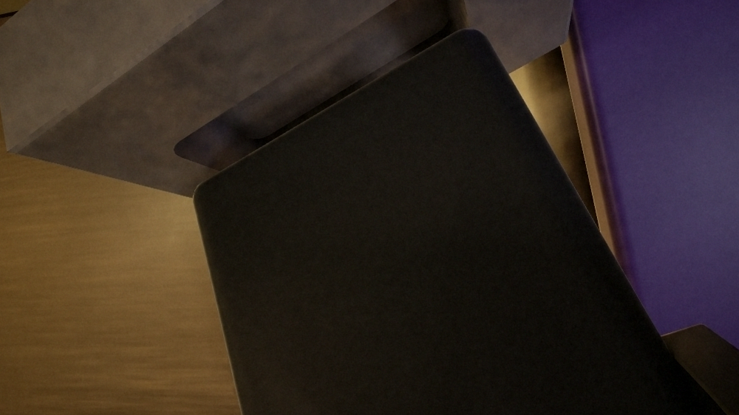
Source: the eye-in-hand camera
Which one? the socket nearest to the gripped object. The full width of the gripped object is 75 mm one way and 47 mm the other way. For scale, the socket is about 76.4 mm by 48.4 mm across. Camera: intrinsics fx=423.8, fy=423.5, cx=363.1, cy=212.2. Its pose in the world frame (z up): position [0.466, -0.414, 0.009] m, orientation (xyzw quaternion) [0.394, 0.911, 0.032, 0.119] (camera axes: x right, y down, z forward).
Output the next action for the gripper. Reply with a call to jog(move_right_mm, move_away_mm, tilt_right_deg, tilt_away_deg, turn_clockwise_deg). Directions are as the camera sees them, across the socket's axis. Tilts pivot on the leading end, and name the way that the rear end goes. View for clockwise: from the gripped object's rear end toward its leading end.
jog(-0.1, -0.3, 2, 3, 1)
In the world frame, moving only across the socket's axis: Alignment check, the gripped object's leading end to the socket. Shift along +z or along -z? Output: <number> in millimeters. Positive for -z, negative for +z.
0
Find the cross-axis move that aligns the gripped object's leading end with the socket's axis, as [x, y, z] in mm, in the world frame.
[0.0, -0.1, 0.3]
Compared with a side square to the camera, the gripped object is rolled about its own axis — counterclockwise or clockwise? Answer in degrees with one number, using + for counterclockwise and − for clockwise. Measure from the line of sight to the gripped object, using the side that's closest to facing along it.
14
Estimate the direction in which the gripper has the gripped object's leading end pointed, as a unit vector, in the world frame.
[-0.33, -0.86, -0.39]
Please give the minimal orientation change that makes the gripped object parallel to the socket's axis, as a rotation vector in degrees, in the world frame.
[-3, 1, 1]
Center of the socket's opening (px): (339, 108)
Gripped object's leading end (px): (355, 143)
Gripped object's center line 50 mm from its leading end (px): (428, 329)
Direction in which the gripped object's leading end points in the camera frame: [-0.33, -0.88, 0.33]
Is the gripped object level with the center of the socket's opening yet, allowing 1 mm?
No
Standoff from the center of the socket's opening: 11 mm
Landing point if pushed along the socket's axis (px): (340, 109)
